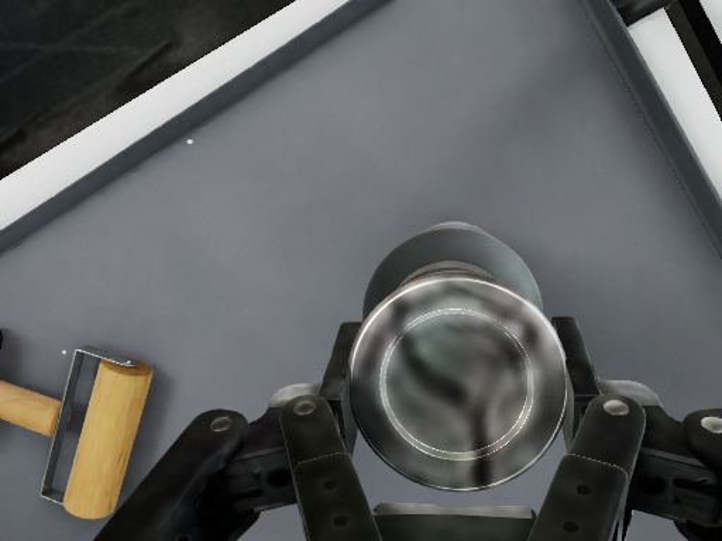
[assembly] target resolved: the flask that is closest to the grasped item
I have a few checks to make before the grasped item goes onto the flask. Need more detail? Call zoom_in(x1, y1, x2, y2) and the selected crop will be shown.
zoom_in(290, 181, 650, 541)
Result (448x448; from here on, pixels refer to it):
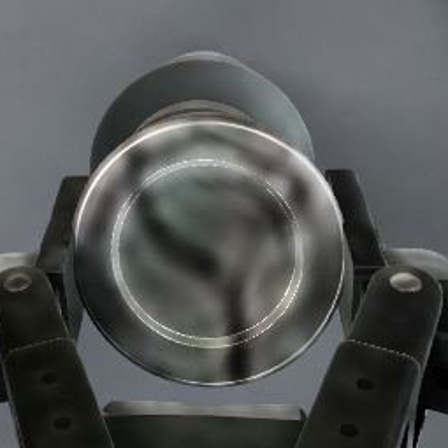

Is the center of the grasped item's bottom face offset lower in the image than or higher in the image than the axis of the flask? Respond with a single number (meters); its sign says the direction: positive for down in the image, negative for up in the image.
0.0025

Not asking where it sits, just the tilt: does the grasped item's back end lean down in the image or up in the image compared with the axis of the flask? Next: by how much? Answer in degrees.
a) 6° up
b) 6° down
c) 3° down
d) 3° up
d

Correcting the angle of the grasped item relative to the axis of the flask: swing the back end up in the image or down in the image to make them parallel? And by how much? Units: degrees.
Down, 3°

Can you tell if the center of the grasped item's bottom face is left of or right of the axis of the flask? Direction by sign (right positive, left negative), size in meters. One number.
0.0022

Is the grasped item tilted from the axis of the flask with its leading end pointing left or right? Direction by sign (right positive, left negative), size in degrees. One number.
0
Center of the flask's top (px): (198, 198)
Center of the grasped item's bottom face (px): (206, 232)
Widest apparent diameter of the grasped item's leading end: 248 px
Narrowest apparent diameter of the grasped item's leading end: 238 px
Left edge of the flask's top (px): (107, 195)
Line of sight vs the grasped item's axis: 11°
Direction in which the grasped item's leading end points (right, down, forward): [0.15, -0.04, 0.99]
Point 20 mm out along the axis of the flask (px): (197, 214)

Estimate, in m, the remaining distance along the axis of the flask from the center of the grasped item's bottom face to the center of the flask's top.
Can't tell exactly when looking along the axis: probably 0.0190 to 0.0420 m. A side view would help.
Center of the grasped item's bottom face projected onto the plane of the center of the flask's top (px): (206, 207)
